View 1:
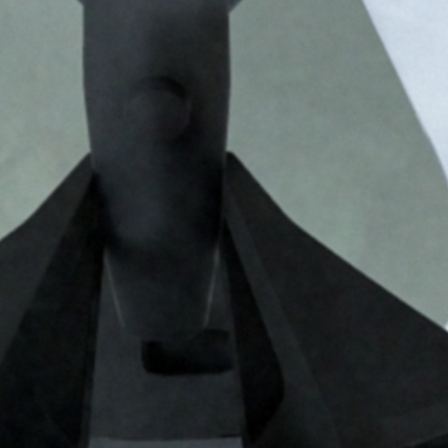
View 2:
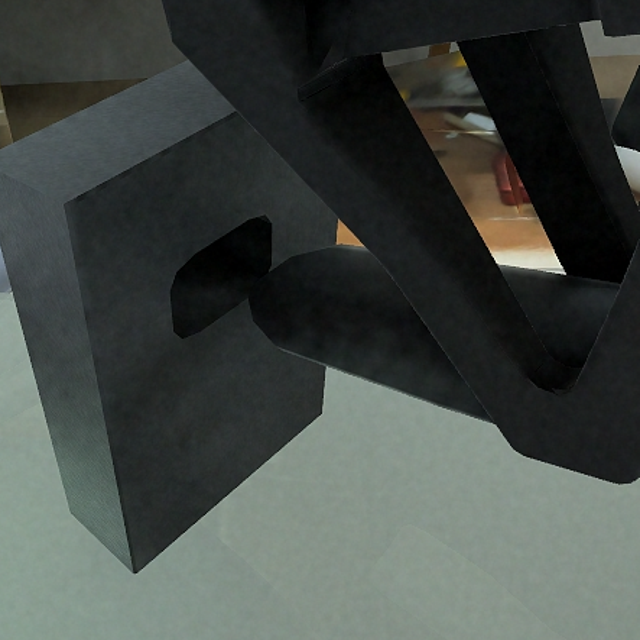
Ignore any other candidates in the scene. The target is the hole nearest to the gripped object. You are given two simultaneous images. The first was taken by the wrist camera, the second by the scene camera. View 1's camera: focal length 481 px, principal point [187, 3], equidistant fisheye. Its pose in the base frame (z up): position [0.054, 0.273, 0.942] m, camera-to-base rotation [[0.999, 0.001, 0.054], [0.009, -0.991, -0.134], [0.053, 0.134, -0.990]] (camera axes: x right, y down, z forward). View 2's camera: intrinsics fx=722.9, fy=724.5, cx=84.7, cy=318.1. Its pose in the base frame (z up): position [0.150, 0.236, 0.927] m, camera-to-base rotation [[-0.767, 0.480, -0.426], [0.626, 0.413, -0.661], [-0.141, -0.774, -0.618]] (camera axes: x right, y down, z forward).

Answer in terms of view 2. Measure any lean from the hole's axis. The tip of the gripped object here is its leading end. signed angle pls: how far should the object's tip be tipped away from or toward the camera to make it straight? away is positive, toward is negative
-9°

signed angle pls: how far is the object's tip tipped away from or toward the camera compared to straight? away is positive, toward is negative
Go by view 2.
+9°

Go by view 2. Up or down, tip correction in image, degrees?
Up 10°

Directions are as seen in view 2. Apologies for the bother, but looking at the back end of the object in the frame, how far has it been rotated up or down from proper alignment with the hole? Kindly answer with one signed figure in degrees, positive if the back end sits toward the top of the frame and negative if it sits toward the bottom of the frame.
+10°

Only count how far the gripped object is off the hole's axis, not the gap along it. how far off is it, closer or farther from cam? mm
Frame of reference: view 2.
farther, 7.8 mm

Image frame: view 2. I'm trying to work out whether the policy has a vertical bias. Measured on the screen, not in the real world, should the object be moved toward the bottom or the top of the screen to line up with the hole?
Bottom

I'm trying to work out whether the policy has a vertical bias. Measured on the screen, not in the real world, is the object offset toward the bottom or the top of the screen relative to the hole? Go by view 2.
Top
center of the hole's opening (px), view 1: [189, 351]
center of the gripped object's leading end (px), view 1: [164, 327]
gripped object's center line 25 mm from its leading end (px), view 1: [162, 282]
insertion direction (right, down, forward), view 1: [-0.01, 0.99, 0.13]
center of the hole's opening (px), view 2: [223, 276]
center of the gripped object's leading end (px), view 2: [279, 288]
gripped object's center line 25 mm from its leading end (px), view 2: [391, 315]
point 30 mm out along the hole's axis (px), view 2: [352, 340]
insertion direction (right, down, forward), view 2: [-0.63, -0.41, 0.66]
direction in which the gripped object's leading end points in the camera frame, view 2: [-0.58, -0.22, 0.79]
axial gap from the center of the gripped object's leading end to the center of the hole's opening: 8.0 mm
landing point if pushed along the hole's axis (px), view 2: [248, 274]
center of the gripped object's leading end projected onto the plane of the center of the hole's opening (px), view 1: [164, 344]

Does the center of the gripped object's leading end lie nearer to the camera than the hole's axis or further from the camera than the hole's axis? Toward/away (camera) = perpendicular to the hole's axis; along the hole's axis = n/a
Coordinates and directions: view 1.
further

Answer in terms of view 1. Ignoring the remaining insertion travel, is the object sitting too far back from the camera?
Yes.
